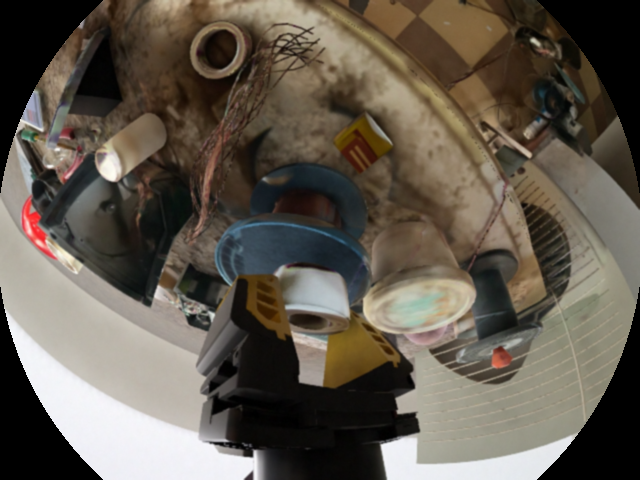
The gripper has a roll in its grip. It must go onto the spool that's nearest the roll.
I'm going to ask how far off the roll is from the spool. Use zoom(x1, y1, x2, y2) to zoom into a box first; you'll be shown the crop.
zoom(210, 70, 540, 400)
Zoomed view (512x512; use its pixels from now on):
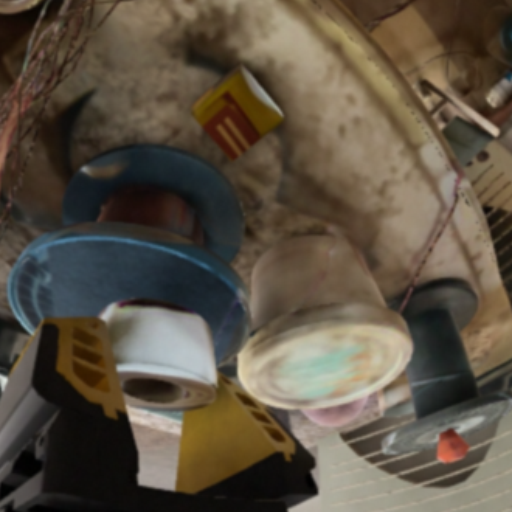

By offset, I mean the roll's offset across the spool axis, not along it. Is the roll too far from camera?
No

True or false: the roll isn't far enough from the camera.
True

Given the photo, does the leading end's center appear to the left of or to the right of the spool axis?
right

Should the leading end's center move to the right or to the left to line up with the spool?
left
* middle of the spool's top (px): (126, 324)
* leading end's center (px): (154, 332)
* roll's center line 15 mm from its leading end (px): (149, 361)
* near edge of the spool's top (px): (137, 239)
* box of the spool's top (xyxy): [13, 238, 246, 374]
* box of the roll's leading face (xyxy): [97, 296, 212, 359]
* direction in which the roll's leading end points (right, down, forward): [0.11, -0.73, 0.68]
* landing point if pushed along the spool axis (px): (157, 306)
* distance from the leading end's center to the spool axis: 26 mm
